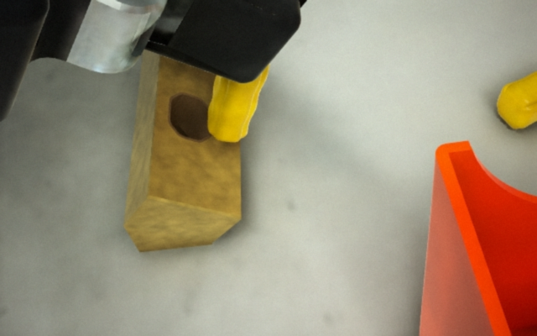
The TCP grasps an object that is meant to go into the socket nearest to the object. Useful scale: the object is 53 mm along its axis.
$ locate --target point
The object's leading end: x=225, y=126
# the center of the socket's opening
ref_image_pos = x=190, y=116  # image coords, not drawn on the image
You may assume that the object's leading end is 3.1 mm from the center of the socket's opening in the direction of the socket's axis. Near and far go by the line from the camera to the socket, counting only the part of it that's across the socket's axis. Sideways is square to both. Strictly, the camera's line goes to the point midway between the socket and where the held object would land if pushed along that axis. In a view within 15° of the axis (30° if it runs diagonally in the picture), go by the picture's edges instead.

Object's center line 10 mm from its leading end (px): x=232, y=103
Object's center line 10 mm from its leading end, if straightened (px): x=243, y=106
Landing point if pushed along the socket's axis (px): x=220, y=132
